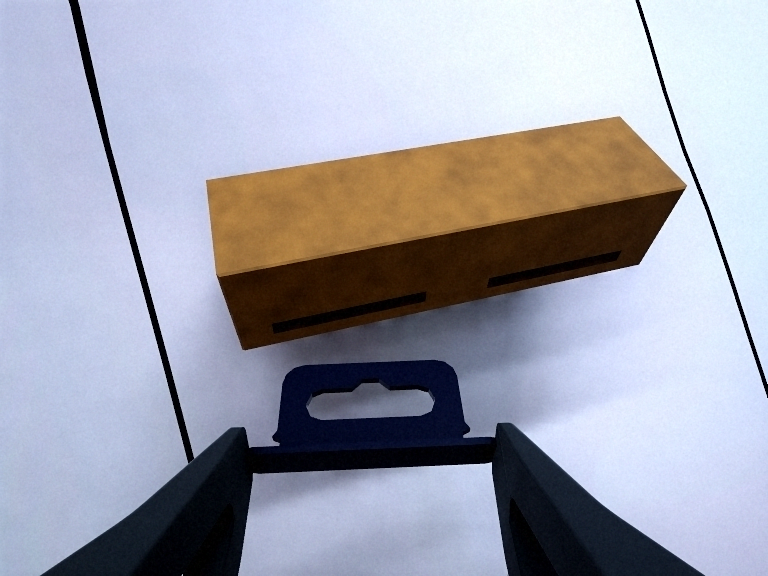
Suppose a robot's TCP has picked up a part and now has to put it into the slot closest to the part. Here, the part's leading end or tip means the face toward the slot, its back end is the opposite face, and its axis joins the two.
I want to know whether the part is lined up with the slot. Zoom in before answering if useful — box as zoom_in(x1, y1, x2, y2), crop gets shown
zoom_in(210, 200, 580, 570)
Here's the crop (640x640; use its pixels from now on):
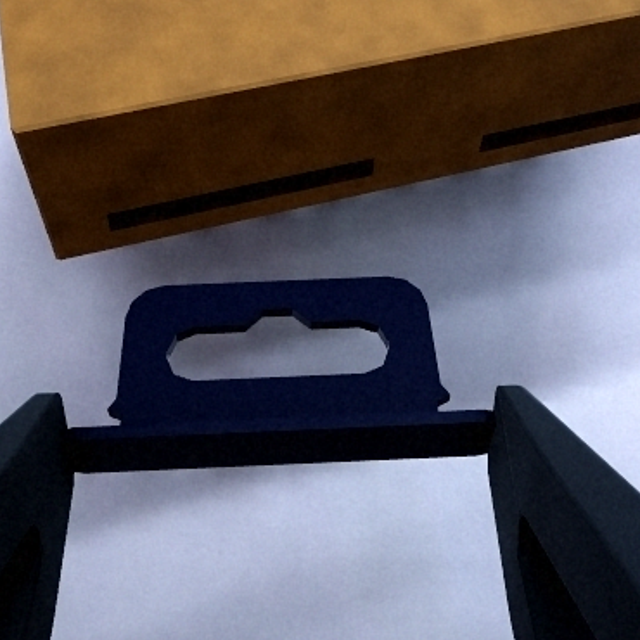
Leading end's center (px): (276, 284)
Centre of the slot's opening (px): (244, 194)
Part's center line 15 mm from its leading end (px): (278, 380)
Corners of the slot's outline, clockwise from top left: (106, 214), (374, 158), (372, 175), (110, 231)
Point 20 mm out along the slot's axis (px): (276, 299)
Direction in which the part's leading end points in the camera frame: [-0.04, -0.72, 0.69]
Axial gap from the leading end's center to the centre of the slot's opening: 22 mm
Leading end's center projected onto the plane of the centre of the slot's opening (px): (240, 166)
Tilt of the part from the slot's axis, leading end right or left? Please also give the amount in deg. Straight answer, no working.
Right, 13 deg
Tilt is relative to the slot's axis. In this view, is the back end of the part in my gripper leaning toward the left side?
Yes
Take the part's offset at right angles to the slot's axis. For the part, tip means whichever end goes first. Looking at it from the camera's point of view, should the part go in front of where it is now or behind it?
behind
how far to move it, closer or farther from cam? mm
farther, 8 mm
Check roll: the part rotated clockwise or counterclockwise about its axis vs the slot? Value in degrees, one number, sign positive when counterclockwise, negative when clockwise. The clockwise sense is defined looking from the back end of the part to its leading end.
+1
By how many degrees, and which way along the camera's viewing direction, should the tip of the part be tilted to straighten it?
7° toward the camera
